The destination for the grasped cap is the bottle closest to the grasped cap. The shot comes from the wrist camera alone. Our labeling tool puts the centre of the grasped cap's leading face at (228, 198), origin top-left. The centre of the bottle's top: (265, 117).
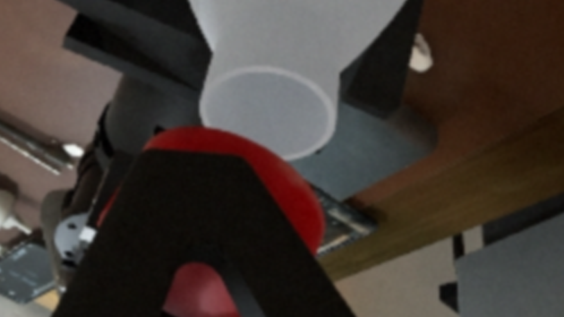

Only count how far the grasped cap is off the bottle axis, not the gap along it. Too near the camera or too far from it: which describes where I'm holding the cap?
Too near the camera.
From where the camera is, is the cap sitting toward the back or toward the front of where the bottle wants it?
front
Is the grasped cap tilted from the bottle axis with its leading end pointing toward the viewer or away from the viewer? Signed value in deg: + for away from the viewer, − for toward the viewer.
1
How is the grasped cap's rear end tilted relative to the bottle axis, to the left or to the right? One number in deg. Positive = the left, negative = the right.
12
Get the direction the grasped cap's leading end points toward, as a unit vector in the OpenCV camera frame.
[0.42, -0.67, 0.61]
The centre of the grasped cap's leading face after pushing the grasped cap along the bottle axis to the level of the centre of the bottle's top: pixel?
(249, 106)
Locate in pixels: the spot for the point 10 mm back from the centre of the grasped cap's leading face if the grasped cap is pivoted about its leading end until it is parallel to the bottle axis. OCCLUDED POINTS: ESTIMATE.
(217, 252)
